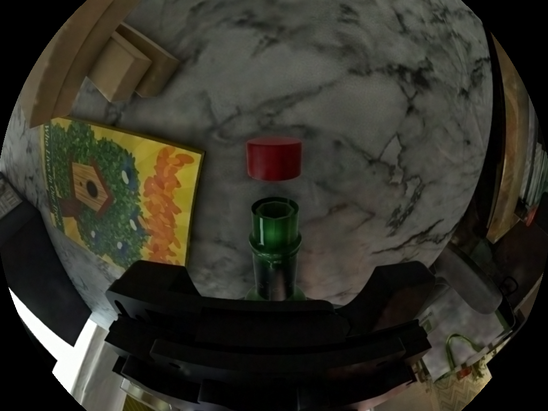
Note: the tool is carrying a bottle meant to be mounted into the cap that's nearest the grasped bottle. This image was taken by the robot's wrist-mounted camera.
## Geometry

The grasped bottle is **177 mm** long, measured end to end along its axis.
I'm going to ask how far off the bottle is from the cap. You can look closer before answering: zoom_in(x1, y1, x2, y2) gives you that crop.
zoom_in(180, 120, 390, 330)
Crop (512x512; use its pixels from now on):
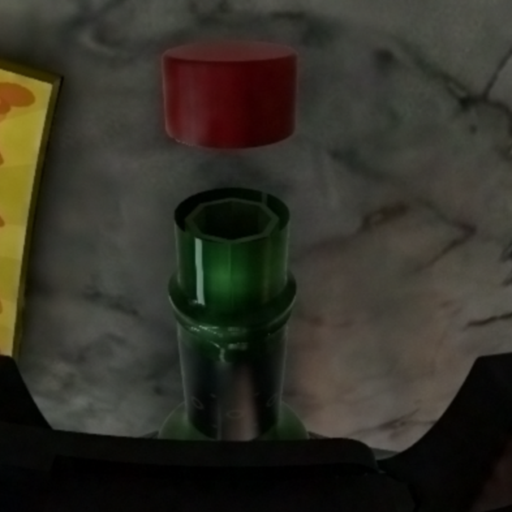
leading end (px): (231, 212)
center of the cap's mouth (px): (231, 125)
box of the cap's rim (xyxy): [168, 108, 294, 148]
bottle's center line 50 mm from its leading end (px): (233, 384)
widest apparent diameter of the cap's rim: 126 px
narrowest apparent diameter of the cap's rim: 40 px
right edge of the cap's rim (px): (293, 125)
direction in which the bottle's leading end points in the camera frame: [-0.01, -0.88, -0.47]
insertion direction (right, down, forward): [-0.01, -0.88, -0.48]
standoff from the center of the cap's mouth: 17.0 mm
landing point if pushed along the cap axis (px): (230, 128)
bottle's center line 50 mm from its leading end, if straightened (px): (233, 383)
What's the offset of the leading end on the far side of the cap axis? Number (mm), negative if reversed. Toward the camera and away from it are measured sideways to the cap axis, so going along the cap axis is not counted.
-1.6
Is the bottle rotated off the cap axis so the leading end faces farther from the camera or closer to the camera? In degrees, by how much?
farther, 1°
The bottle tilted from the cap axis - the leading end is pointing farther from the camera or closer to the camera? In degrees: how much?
farther, 1°
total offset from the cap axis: 1.6 mm
